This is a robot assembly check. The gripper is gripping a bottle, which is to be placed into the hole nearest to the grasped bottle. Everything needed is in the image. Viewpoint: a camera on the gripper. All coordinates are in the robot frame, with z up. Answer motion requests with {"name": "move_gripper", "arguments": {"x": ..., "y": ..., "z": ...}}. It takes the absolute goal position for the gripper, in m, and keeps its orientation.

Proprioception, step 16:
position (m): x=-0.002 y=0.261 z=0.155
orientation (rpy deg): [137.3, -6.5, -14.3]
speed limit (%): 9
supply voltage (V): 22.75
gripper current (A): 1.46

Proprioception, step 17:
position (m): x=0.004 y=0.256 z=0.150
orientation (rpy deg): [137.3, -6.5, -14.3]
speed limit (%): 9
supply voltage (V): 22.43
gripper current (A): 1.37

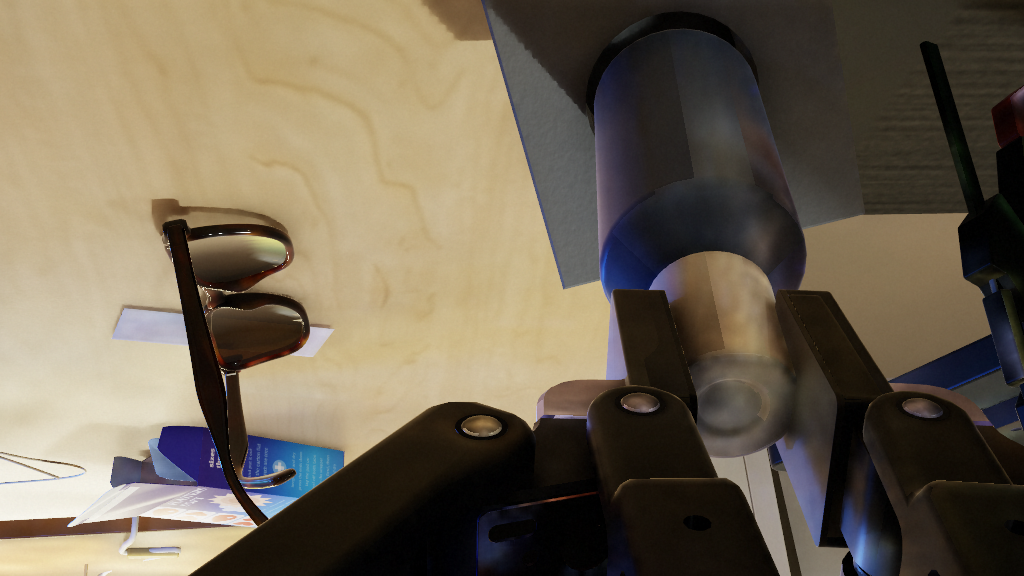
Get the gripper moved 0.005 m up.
{"name": "move_gripper", "arguments": {"x": 0.004, "y": 0.256, "z": 0.155}}
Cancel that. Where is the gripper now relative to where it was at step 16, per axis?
x=0.006 y=-0.005 z=-0.005
